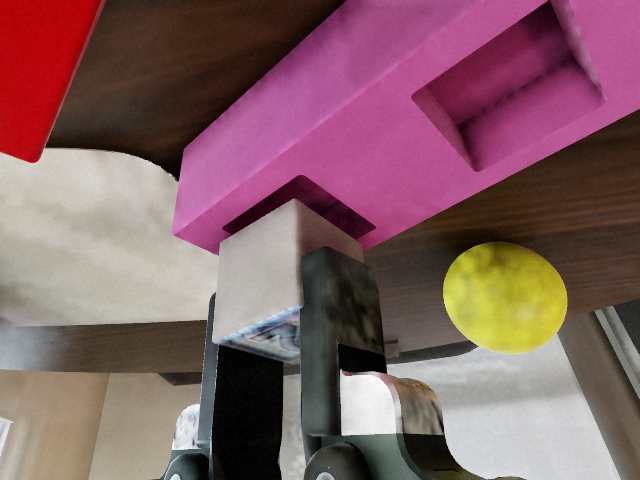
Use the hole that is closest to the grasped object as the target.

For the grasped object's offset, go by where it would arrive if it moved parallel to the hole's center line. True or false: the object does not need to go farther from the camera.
True
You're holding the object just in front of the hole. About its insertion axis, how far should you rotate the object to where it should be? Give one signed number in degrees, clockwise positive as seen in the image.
-2°
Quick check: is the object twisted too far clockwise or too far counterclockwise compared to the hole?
clockwise
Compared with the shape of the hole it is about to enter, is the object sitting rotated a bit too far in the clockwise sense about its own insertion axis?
Yes
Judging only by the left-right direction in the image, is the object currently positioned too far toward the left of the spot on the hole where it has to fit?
Yes
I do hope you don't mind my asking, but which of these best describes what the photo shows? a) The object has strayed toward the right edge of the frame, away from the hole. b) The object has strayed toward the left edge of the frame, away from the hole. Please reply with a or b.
b
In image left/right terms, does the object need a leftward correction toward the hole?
No
